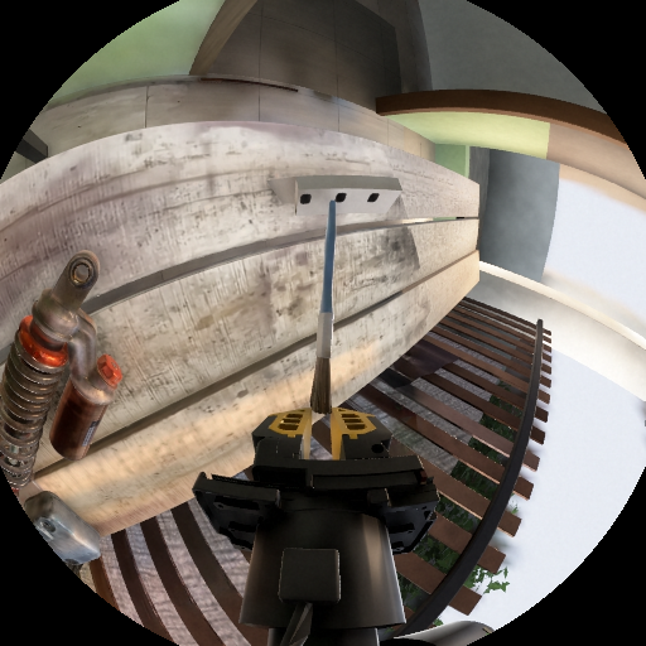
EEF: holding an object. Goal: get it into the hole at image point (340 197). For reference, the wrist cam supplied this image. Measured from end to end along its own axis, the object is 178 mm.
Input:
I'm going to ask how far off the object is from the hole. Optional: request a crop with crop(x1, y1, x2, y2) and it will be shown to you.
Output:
crop(270, 140, 400, 270)
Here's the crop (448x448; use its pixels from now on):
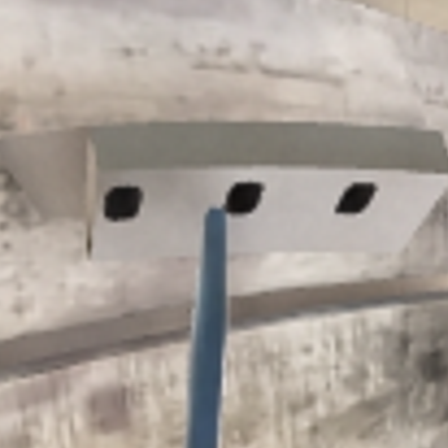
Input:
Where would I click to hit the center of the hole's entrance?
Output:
x=243, y=198
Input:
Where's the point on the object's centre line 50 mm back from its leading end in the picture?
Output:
x=205, y=380
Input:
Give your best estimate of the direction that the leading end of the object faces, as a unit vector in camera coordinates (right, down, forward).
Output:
[0.06, -0.99, 0.10]
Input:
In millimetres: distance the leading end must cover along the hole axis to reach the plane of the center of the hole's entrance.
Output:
10 mm
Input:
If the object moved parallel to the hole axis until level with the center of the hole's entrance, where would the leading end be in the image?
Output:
x=209, y=178
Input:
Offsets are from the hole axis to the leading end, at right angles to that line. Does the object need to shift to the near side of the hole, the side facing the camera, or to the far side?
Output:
far
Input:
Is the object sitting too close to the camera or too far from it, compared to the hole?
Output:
Too close
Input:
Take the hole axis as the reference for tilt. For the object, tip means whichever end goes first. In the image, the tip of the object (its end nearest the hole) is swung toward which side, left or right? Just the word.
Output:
right
